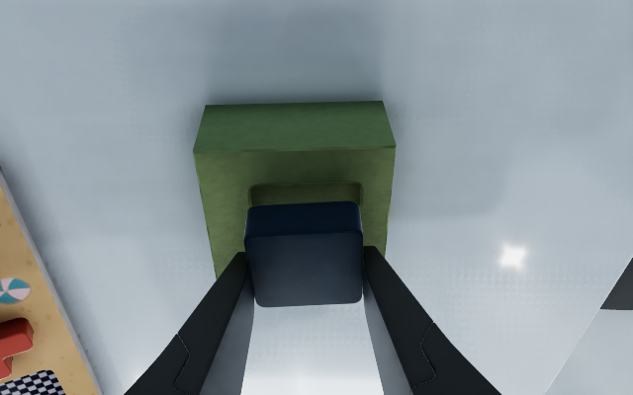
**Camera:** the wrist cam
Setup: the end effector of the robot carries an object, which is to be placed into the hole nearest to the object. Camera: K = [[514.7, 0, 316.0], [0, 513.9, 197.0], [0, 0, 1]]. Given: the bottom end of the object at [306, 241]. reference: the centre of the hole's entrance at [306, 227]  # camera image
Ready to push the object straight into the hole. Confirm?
No. Tilt the object's tail end 4 deg nearer to the camera, pivoting on its leading end. Roll it 2 deg clockwise, as seen from its tail end. Then guide it straight in.
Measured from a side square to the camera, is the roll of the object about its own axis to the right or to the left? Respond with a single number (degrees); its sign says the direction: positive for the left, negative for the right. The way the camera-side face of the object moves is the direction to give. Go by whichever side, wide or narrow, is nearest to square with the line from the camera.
3
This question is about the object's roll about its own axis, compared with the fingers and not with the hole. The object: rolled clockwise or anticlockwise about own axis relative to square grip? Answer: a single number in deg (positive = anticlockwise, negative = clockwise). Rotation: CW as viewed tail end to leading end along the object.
0
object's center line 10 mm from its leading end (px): [306, 267]
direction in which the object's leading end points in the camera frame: [-0.02, -0.66, 0.75]
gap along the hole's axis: 6.1 mm
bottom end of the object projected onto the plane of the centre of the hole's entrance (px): [305, 228]
